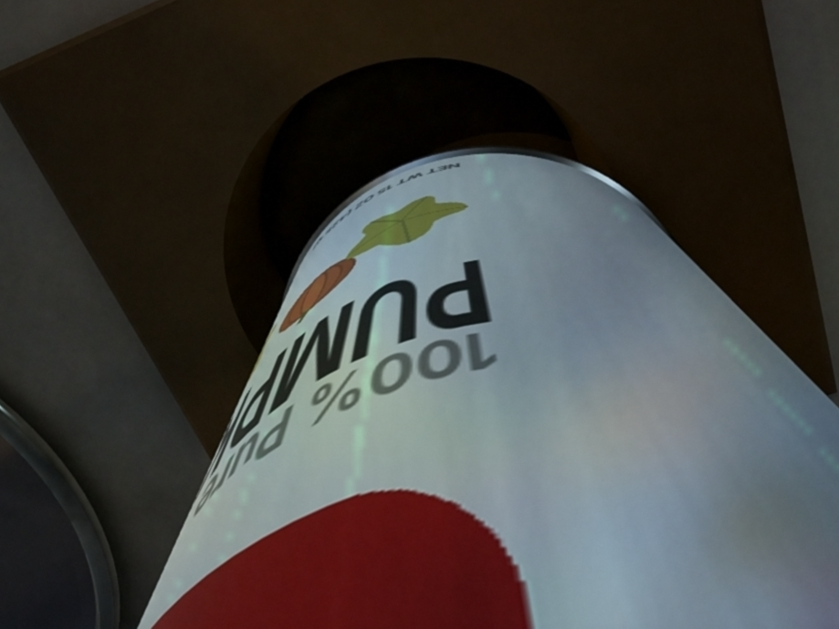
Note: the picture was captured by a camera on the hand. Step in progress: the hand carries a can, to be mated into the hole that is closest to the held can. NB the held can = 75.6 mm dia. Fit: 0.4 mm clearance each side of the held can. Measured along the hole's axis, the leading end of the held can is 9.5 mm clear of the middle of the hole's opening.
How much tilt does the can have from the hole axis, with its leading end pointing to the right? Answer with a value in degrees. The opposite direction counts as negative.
1
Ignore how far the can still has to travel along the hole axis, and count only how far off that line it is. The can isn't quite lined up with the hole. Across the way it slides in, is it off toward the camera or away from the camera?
away
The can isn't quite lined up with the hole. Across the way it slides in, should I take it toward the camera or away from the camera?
toward
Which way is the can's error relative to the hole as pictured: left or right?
Right
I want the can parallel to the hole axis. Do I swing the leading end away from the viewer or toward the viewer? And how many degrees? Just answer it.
1° away
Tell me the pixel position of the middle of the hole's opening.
(424, 266)
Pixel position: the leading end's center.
(484, 348)
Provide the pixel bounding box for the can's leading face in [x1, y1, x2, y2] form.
[280, 146, 692, 510]
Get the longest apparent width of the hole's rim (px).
403
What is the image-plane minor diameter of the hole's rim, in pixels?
376
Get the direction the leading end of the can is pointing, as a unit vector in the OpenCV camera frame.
[0.02, -0.38, 0.92]
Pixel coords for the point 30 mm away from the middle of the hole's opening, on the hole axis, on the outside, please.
(426, 336)
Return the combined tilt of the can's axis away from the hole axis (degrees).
1
